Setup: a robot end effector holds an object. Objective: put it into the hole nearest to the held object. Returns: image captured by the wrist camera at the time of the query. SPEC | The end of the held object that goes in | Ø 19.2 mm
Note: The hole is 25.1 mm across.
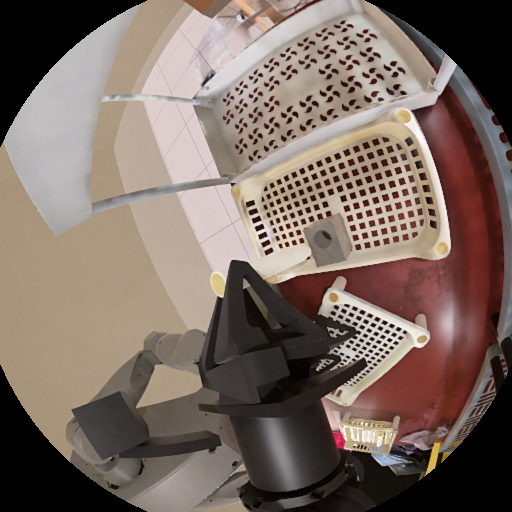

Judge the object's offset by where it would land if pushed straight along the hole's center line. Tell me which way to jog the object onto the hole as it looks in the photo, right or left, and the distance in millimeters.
Right, 15 millimeters
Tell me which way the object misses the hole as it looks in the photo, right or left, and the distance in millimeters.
Left, 15 millimeters
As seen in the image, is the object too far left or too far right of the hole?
Too far left
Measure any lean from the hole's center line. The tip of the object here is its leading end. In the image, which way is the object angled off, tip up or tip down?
Tip down
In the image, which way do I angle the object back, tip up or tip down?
Tip up
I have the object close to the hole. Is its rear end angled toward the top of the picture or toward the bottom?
Top
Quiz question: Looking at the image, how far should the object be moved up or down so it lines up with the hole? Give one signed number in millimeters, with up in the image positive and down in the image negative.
+15 mm
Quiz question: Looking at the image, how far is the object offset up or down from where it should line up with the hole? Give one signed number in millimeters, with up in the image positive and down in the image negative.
-15 mm
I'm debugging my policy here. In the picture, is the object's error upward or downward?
Downward
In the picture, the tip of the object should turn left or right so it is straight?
left
